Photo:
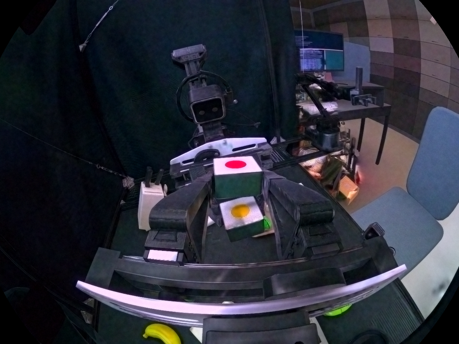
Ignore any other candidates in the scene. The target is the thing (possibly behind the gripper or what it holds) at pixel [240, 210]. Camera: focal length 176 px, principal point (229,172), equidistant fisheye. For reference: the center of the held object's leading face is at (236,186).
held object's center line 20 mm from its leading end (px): (235,166)
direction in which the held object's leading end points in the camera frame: [0.03, 0.91, 0.41]
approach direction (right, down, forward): [0.17, 0.82, 0.55]
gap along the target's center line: 27.7 mm
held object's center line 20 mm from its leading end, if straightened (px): (232,168)
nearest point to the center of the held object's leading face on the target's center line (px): (236,189)
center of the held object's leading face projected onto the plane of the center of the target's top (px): (240,207)

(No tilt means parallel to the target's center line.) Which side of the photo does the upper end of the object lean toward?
The right.

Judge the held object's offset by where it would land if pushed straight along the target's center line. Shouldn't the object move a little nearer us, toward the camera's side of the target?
Yes

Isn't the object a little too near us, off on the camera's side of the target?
No

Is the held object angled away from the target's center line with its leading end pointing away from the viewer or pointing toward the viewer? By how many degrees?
toward, 9°

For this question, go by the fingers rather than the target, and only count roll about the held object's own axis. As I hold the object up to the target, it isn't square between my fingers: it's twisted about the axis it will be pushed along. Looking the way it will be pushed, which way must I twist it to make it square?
Clockwise

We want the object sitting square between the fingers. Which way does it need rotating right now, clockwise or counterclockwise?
It needs rotating clockwise, by 7°.

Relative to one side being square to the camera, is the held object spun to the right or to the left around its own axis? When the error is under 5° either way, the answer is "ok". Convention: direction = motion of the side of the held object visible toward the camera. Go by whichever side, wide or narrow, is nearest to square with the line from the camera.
right
